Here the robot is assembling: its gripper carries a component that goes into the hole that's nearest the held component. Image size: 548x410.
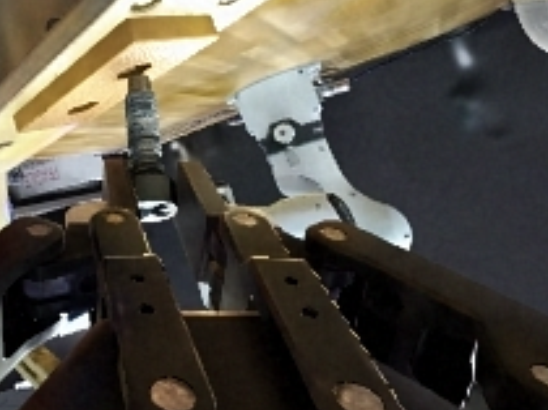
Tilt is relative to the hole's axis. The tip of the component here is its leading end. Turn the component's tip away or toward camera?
toward
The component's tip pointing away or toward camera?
away
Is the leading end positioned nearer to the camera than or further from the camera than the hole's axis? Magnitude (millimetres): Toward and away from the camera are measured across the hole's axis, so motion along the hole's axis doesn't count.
Can't tell exactly from this view: somewhere between 12.0 mm nearer and 4.0 mm further. A closer look or another angle would help.
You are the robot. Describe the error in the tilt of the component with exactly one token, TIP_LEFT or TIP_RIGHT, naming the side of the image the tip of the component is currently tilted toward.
TIP_RIGHT
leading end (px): (138,79)
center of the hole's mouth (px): (134,71)
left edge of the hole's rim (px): (116,78)
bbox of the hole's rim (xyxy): [116, 63, 152, 79]
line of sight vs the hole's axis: 75°
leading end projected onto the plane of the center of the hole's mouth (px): (135,71)
